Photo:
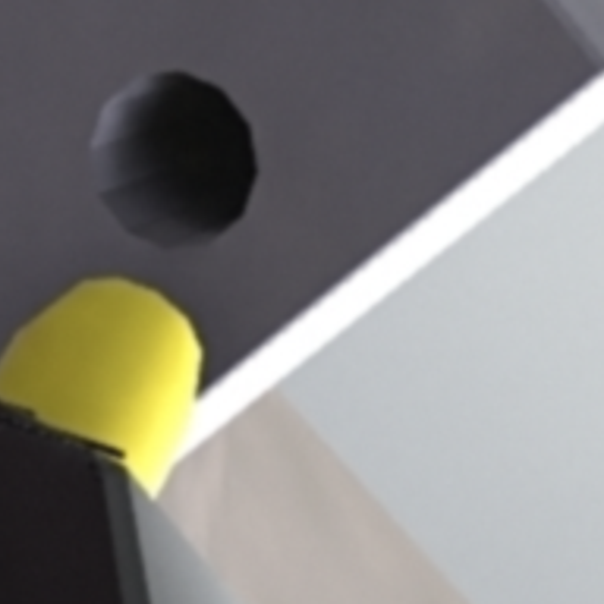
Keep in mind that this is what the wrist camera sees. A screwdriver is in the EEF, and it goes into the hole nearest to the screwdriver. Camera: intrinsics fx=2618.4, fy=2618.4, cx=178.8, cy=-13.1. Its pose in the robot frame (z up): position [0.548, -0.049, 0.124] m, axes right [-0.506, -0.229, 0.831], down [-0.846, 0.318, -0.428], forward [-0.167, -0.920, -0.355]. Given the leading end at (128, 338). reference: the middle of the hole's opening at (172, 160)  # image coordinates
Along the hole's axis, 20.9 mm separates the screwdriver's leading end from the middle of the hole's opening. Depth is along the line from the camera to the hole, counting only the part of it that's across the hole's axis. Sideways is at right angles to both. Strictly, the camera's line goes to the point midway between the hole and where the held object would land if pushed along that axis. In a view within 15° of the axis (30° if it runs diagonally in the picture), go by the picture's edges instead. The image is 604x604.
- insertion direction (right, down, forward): [0.36, -0.07, 0.93]
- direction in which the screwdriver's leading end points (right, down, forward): [0.36, -0.54, 0.76]
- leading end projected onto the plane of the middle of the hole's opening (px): (285, 257)
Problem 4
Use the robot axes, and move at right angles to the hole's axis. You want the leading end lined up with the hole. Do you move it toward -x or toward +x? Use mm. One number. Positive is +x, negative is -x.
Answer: 6.6
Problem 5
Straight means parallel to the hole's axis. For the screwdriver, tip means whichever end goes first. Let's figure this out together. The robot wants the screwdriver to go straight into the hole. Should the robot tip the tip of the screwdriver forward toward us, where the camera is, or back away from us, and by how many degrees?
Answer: Back away from us, 16 degrees.
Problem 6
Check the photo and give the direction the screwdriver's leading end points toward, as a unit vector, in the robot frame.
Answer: [0.15, -0.95, 0.26]
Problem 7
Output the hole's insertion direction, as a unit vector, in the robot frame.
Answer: [-0.28, -0.96, 0.00]
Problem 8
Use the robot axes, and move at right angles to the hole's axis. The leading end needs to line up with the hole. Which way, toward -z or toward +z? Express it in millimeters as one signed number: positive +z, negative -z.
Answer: -3.3
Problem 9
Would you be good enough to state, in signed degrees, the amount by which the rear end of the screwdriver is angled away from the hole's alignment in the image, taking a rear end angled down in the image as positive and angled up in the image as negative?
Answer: +25°
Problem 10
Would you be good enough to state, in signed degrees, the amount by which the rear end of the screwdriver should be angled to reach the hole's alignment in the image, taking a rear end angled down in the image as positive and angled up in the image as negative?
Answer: -25°
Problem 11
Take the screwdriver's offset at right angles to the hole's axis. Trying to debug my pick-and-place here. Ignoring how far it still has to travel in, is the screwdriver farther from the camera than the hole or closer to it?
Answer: Closer
